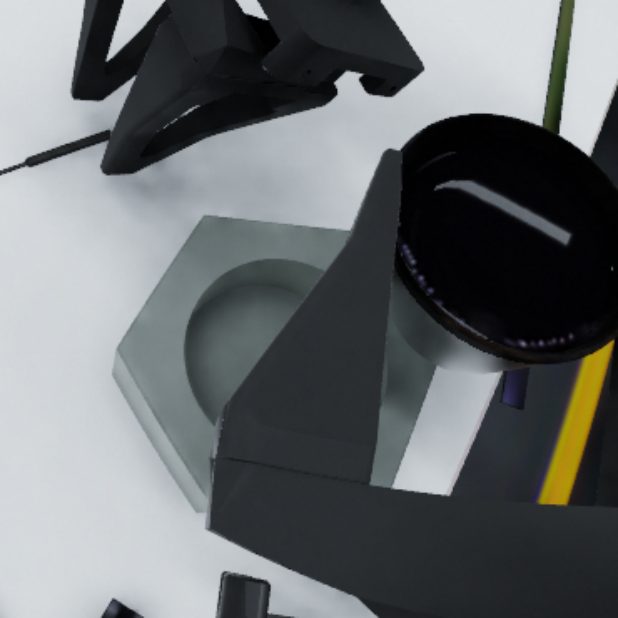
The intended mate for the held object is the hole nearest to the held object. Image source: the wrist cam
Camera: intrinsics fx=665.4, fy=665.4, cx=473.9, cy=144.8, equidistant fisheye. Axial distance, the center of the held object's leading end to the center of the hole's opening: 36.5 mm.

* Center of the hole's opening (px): [290, 357]
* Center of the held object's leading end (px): [463, 300]
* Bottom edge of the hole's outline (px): [279, 462]
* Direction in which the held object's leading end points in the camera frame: [-0.36, 0.61, 0.71]
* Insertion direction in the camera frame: [-0.51, 0.51, 0.69]
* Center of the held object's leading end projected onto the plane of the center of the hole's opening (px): [405, 338]
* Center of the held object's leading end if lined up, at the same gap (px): [332, 320]
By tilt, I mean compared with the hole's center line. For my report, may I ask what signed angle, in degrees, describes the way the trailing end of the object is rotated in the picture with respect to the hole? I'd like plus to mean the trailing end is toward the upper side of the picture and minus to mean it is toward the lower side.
+3.8°
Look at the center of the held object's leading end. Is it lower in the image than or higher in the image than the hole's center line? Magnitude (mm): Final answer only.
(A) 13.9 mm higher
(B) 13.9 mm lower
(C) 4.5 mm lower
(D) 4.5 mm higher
A
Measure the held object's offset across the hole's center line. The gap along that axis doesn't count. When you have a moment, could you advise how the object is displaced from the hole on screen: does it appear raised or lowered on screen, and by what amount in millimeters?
Raised, 13.9 mm
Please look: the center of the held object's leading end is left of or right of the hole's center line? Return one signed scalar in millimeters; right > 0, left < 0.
+36.4
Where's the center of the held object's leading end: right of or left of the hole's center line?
Right
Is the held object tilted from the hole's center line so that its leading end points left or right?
Right
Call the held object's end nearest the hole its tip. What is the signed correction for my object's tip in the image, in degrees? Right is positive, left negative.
-9.7°
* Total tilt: 10.5 degrees
